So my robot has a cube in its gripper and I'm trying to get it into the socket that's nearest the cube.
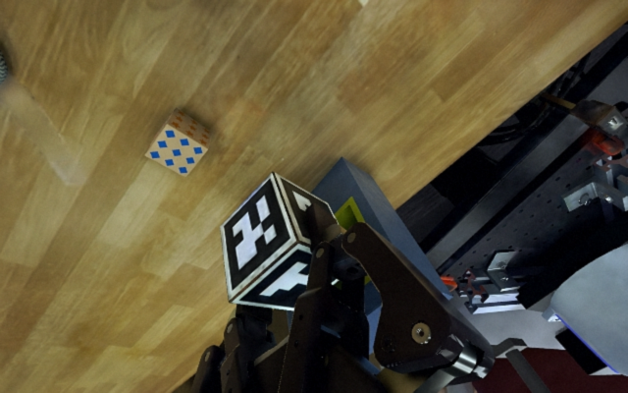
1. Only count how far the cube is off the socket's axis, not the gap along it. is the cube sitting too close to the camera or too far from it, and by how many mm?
too far from the camera, 3.6 mm
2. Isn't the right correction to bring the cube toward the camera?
Yes
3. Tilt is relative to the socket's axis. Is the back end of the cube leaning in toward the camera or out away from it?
toward
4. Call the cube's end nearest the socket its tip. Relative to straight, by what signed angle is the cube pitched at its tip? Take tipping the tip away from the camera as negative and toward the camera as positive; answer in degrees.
-12°
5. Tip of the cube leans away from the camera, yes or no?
Yes
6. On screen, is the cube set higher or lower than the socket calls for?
lower
